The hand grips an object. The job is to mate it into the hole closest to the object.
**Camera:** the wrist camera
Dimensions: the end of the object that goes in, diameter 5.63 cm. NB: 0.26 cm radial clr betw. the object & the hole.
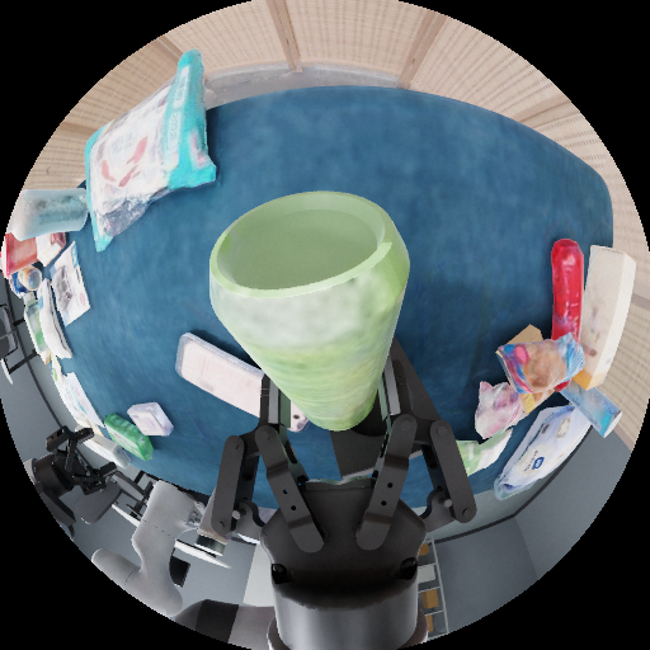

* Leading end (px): (338, 398)
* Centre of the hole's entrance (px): (375, 400)
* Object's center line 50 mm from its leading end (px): (332, 375)
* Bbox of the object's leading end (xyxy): [304, 368, 371, 430]
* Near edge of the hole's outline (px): (383, 435)
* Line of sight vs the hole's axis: 26°
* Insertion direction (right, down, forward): [0.20, 0.70, 0.69]
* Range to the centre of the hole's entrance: 18.9 cm
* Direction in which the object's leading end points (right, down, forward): [0.12, 0.56, 0.82]
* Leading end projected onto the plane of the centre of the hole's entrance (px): (339, 402)
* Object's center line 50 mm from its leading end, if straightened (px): (325, 362)

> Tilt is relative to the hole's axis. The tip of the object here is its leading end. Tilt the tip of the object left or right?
Right

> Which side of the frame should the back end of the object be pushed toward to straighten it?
Left

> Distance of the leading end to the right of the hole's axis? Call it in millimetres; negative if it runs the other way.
-28.8

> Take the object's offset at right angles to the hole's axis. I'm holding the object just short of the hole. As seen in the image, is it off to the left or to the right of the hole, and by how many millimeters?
To the left, 28.8 mm

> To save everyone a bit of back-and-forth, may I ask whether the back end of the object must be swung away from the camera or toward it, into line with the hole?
Away

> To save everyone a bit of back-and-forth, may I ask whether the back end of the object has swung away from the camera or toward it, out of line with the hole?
Toward

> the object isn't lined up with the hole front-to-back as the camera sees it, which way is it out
back, away from the camera

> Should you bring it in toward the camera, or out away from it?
In toward the camera
